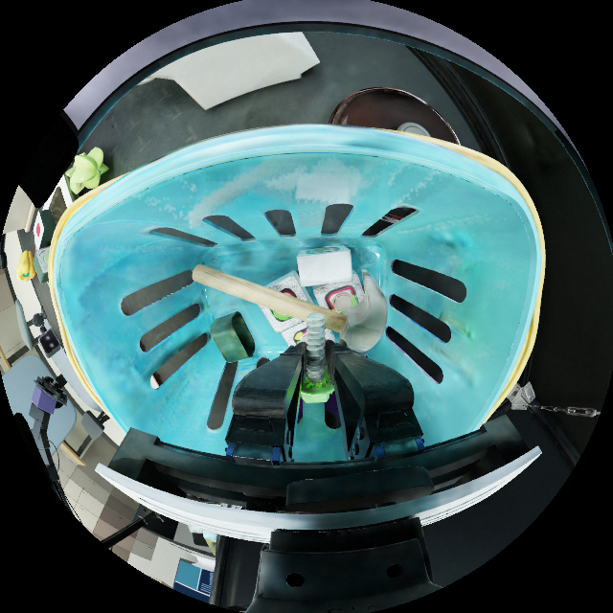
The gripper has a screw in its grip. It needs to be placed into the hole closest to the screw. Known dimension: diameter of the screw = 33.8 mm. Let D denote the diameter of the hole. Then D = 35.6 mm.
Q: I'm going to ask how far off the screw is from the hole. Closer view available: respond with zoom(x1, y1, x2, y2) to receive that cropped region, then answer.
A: zoom(200, 260, 440, 500)
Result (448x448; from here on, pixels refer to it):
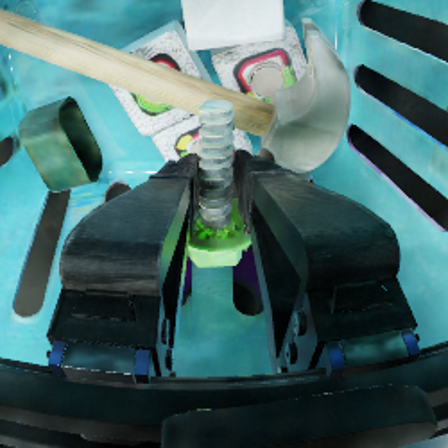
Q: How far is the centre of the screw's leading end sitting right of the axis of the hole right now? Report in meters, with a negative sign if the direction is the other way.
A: -0.0032
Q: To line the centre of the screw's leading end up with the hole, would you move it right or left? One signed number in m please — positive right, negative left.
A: 0.0032
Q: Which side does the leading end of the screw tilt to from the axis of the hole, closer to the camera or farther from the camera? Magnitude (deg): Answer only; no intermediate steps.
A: Closer, 2°
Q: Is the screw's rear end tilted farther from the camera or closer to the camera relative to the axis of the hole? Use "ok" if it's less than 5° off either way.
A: ok
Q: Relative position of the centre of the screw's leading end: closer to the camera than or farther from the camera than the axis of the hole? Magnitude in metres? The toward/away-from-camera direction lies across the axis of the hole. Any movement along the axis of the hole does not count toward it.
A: Closer, 0.0140 m
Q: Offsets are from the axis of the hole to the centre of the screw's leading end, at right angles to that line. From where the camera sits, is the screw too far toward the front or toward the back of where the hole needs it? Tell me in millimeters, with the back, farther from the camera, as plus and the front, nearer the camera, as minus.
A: -14.0 mm
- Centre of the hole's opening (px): [221, 306]
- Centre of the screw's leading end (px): [215, 246]
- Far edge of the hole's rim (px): [221, 280]
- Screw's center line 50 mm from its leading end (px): [216, 129]
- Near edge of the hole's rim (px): [221, 334]
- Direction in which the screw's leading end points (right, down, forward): [0.01, 0.95, 0.32]
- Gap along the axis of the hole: 0.0565 m
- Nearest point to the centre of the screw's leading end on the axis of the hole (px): [223, 223]
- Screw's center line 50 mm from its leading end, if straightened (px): [215, 132]
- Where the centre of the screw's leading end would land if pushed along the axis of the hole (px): [214, 328]
